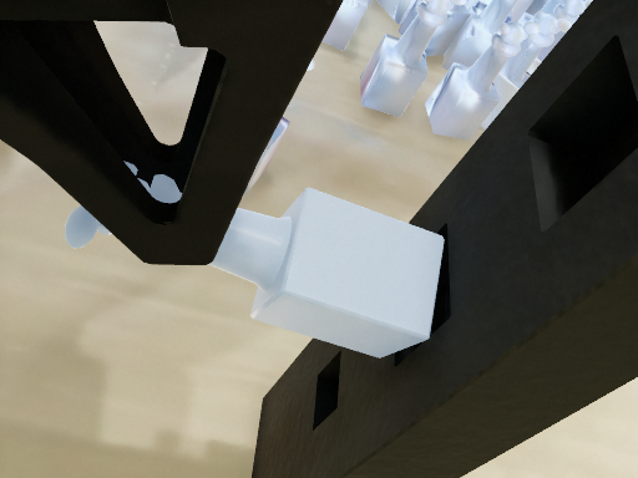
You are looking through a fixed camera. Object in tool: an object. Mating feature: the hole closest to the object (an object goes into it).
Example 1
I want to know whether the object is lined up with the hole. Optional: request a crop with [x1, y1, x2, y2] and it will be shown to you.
[180, 130, 500, 450]
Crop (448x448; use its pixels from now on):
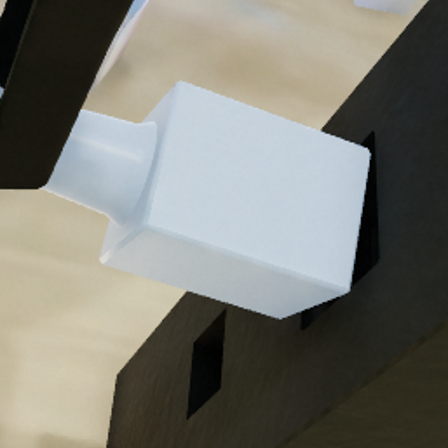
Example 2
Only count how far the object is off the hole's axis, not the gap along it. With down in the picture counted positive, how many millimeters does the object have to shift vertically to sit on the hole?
-1.4 mm
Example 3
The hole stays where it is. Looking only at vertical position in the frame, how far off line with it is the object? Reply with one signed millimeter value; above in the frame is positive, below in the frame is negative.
-1.4 mm
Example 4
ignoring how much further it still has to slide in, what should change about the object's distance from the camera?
make it closer
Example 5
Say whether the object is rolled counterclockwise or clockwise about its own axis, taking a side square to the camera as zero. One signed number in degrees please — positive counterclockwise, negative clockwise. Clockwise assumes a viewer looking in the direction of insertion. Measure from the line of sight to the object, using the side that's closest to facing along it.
+22
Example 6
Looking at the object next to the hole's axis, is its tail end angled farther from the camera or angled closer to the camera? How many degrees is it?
0°
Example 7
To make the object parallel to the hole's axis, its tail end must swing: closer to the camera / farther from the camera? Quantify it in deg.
0°
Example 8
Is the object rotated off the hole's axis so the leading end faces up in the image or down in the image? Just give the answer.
Down
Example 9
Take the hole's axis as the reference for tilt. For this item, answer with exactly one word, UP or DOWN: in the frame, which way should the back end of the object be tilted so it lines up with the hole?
DOWN
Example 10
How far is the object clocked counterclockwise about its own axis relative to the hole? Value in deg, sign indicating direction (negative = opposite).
-16
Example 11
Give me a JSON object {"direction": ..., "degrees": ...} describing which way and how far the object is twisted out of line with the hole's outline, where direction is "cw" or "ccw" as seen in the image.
{"direction": "cw", "degrees": 16}
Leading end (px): [326, 237]
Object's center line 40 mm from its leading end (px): [93, 159]
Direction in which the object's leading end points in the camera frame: [0.92, 0.32, 0.24]
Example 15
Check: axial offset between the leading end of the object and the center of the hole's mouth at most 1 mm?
Yes
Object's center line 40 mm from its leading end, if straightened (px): [91, 166]
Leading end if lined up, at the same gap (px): [332, 230]
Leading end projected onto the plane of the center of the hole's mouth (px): [331, 239]
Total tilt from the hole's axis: 2°
